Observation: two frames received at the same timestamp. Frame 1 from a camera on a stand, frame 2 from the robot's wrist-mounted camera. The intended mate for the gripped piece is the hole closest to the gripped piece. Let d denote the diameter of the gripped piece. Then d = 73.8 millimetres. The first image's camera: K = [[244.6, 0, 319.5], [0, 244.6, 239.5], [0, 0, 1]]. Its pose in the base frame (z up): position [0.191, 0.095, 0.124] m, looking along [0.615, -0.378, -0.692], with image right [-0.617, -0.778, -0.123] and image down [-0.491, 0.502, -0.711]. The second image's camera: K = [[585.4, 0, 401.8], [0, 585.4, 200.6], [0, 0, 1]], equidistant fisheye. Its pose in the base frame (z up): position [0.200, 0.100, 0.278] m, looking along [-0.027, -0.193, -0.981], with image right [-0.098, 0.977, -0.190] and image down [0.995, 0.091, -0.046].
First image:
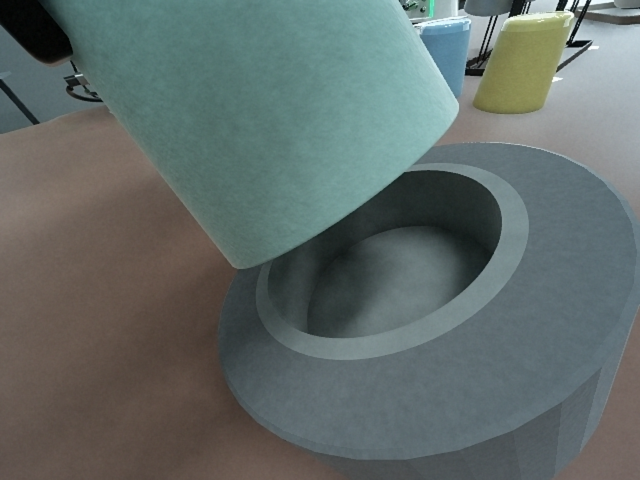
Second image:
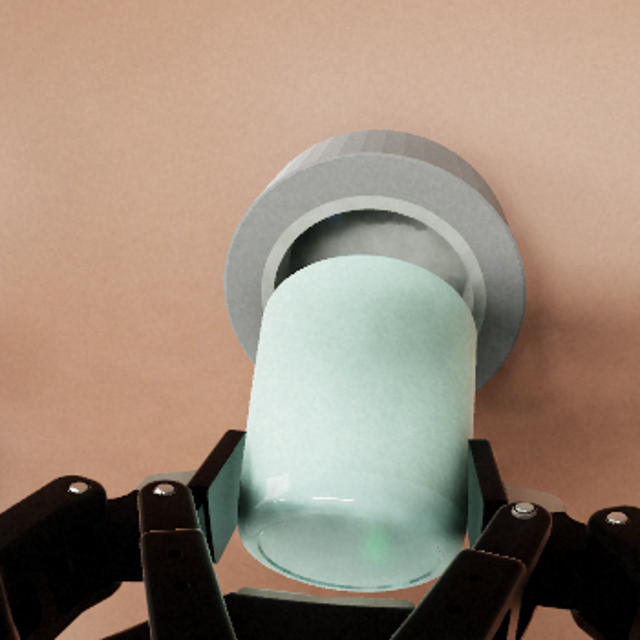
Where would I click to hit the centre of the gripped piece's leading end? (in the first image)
(329, 184)
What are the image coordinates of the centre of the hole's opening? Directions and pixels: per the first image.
(362, 233)
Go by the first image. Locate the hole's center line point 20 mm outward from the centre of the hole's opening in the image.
(337, 181)
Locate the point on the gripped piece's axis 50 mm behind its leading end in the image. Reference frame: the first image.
(212, 14)
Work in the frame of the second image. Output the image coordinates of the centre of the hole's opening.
(372, 304)
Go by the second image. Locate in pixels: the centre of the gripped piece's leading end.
(368, 340)
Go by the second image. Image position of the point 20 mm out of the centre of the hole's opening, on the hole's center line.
(367, 331)
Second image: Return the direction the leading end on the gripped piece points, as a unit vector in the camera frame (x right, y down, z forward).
[0.02, -0.51, 0.86]
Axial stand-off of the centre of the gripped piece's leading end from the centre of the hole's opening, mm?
19.3 mm
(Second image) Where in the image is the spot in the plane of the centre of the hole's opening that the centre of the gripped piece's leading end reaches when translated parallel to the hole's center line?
(372, 314)
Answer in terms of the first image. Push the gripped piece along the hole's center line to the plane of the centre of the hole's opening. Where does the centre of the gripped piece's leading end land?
(354, 231)
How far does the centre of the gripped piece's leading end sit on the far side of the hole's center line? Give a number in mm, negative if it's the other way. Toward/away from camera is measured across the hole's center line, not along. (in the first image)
+3.4
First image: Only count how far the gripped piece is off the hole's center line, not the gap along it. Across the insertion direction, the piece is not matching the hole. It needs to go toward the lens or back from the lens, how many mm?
Toward the lens, 3.4 mm.
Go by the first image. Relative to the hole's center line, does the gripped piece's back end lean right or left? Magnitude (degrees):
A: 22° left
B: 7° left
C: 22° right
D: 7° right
B
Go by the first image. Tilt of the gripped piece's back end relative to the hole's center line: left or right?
left
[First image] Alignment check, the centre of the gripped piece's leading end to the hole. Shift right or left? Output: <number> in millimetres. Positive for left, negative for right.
-2.3
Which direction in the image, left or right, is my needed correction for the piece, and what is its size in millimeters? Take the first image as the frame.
Right, 2.3 mm
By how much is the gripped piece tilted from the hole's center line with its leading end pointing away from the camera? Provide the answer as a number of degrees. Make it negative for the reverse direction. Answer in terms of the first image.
-11
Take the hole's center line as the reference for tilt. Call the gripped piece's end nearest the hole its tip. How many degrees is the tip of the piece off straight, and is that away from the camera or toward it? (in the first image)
11°, toward the camera
